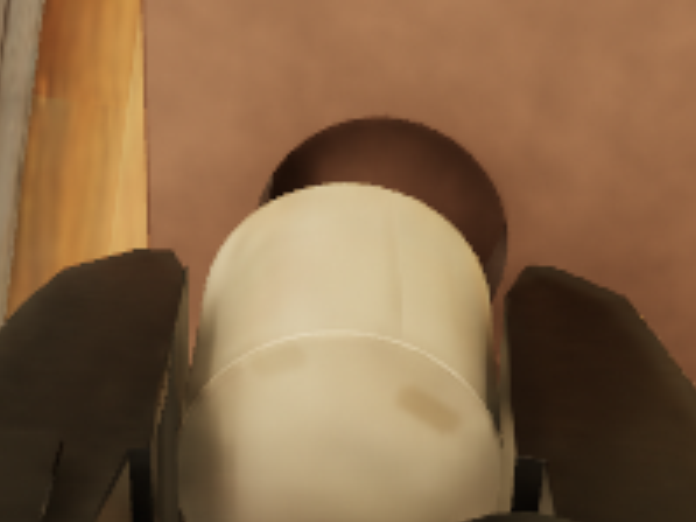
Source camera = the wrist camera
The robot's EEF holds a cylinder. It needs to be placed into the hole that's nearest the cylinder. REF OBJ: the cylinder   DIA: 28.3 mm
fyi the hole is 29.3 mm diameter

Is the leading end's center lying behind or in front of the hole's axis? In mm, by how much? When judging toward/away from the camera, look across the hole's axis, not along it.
In front, 2 mm

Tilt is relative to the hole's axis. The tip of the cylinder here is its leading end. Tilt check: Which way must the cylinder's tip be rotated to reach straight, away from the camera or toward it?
The tip must be rotated 9° away from the camera.

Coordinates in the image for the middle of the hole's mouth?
(380, 243)

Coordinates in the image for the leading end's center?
(346, 313)

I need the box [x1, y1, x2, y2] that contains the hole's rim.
[253, 117, 508, 363]

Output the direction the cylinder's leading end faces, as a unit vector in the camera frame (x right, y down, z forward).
[0.01, -0.51, 0.86]

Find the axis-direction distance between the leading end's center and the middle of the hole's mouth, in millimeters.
31 mm

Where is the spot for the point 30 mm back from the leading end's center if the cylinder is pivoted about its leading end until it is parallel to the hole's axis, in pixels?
(322, 427)

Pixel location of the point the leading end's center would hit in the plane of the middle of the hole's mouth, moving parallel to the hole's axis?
(365, 226)

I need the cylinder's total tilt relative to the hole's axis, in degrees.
10°
